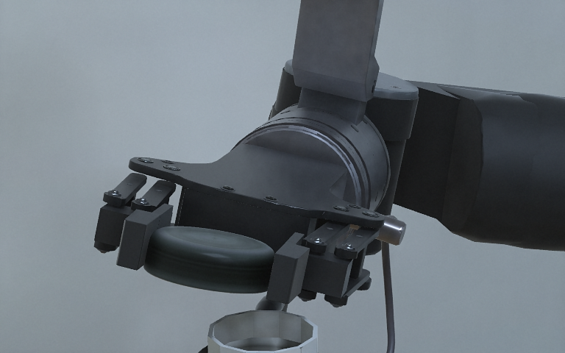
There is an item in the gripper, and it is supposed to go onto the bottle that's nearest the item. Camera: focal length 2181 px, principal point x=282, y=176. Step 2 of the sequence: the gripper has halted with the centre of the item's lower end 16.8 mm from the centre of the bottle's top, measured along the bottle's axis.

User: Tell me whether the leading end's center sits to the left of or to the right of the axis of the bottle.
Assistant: left
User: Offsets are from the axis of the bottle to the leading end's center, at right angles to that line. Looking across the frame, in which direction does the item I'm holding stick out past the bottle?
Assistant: To the left.
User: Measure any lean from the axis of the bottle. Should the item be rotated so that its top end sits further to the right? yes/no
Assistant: no
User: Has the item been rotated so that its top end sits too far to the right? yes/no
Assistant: yes
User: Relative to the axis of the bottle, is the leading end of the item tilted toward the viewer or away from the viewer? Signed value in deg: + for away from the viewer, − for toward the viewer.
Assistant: -10.6
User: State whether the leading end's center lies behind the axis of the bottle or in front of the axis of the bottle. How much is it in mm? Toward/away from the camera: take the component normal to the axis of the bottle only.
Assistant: behind, 4 mm
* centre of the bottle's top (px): x=263, y=330
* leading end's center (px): x=207, y=277
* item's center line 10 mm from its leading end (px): x=212, y=247
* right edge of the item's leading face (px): x=272, y=288
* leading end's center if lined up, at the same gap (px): x=262, y=282
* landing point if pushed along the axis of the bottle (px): x=208, y=326
